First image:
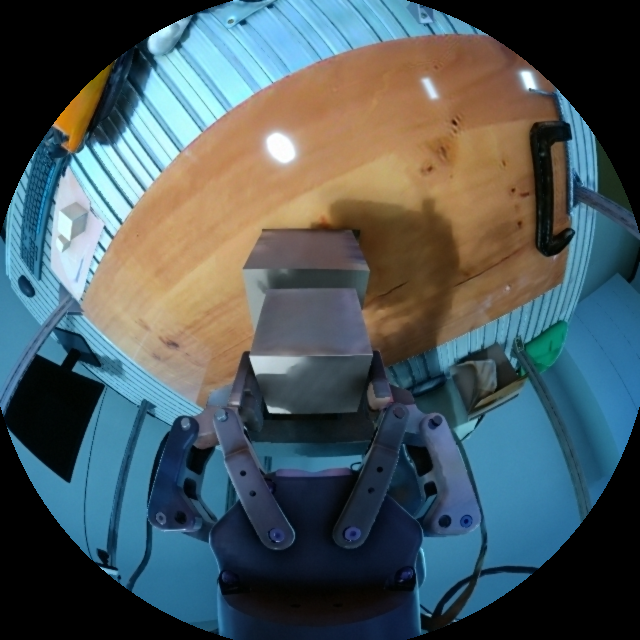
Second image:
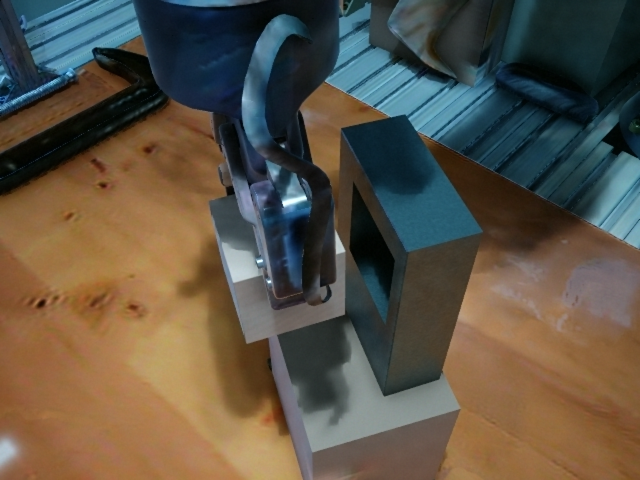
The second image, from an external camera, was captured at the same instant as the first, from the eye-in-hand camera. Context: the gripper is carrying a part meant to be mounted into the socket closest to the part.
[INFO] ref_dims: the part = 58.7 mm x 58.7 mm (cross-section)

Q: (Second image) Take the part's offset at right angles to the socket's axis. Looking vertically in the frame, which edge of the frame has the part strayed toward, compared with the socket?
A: The top edge
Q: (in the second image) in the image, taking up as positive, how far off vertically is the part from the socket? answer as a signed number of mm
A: +10.7 mm
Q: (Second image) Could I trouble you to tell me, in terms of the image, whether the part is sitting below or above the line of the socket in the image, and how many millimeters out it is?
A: Above, 10.7 mm
